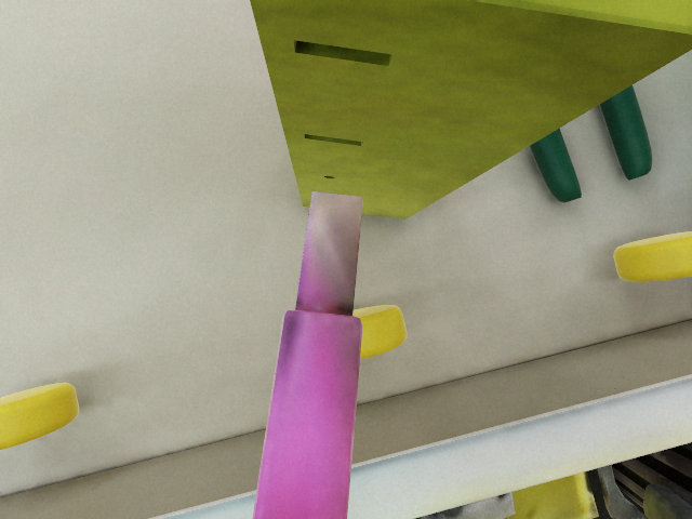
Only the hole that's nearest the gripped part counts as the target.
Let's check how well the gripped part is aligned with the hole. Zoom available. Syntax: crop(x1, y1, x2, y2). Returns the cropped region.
crop(210, 20, 510, 320)
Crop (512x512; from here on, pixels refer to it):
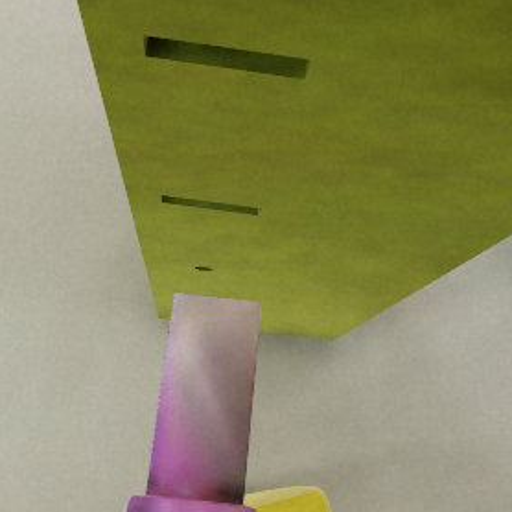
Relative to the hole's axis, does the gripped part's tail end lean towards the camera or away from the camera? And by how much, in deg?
towards, 21 deg
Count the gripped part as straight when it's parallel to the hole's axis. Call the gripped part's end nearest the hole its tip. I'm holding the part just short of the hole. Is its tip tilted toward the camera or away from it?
Away from the camera.
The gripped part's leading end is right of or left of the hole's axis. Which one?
right
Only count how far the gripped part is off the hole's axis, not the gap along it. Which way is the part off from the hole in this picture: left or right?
right
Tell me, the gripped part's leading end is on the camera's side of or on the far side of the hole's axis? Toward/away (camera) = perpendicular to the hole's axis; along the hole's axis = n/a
camera's side
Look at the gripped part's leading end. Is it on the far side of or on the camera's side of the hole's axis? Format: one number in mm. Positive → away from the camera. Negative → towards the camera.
-2.9
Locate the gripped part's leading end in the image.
(217, 299)
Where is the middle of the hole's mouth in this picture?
(210, 205)
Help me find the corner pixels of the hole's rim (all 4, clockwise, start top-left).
(160, 194), (260, 208), (258, 215), (161, 202)
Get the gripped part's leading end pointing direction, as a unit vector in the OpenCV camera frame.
[0.09, -0.92, 0.38]
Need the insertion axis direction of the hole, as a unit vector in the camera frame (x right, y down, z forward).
[0.12, -0.99, 0.03]
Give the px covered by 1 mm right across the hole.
7.8
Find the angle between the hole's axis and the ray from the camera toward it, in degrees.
74 deg
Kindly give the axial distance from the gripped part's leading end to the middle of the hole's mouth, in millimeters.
12.5 mm
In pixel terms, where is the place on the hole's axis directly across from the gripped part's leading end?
(199, 301)
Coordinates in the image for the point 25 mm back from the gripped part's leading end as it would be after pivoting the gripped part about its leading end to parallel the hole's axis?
(194, 498)
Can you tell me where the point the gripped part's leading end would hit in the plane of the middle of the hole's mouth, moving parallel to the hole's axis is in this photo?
(229, 201)
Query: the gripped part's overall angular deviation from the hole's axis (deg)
21 deg
